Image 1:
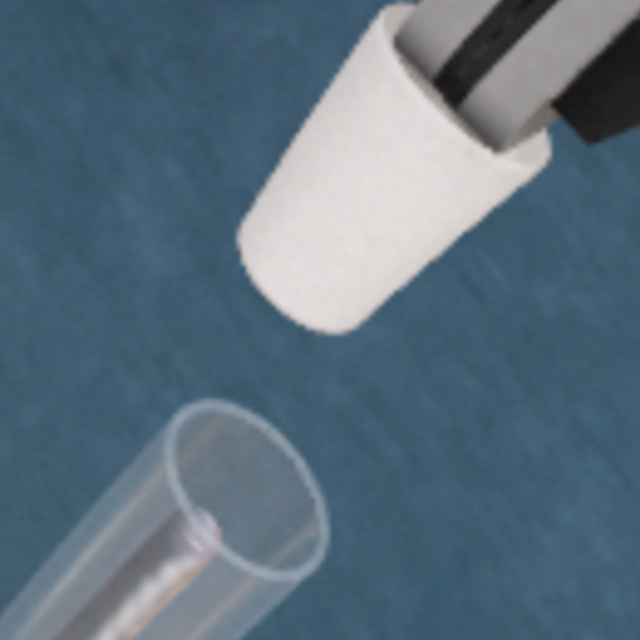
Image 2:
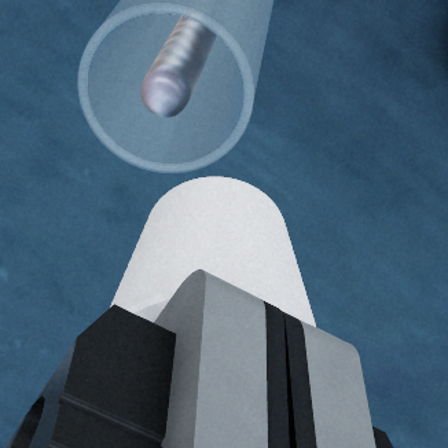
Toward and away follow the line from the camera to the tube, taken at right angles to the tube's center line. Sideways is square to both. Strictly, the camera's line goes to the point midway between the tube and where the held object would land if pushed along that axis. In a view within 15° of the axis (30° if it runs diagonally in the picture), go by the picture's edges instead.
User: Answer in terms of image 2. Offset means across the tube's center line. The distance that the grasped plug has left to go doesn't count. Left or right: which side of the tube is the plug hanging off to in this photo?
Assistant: right
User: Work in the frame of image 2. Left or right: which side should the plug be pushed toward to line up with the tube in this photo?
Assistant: left
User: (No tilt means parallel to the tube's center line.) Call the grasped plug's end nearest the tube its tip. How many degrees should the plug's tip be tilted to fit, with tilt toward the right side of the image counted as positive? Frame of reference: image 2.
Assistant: 5°
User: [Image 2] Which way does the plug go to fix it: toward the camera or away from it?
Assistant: Toward the camera, 7 mm.
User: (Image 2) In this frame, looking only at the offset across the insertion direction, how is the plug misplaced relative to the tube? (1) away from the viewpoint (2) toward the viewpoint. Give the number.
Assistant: 1
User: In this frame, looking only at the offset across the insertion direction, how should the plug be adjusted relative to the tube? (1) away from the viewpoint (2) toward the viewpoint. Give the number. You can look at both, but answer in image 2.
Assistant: 2
